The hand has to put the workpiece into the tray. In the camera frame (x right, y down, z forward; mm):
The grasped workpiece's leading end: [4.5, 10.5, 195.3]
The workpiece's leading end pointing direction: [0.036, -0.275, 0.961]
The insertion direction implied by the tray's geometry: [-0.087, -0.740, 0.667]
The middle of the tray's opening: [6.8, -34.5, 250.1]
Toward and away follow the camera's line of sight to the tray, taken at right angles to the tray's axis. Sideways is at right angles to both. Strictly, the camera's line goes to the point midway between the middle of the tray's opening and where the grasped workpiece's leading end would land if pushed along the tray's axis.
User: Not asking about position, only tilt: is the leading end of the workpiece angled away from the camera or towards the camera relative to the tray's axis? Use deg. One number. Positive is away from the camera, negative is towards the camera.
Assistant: 33
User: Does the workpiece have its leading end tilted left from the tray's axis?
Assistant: no
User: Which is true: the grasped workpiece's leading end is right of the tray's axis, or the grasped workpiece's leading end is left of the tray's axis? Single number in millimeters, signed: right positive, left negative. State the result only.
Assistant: -7
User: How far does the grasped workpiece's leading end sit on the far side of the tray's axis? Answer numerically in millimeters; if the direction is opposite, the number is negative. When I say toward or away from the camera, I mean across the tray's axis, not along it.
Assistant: -12
